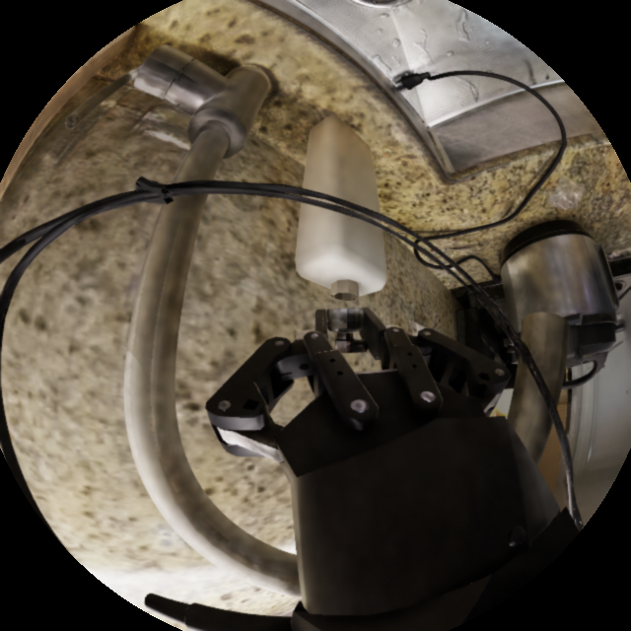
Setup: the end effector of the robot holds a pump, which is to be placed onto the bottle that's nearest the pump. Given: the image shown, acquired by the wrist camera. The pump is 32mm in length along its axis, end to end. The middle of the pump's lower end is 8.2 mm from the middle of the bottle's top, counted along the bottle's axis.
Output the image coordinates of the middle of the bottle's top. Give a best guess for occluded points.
(345, 296)
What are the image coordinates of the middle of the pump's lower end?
(345, 307)
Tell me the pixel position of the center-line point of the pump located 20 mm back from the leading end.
(345, 336)
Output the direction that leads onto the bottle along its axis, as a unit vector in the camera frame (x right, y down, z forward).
[0.05, -0.97, 0.25]
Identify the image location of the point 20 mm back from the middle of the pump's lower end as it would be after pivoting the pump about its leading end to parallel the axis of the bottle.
(344, 336)
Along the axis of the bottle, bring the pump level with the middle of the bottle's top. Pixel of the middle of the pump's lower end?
(345, 296)
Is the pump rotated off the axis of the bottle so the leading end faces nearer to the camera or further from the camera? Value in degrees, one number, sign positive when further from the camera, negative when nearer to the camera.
-18
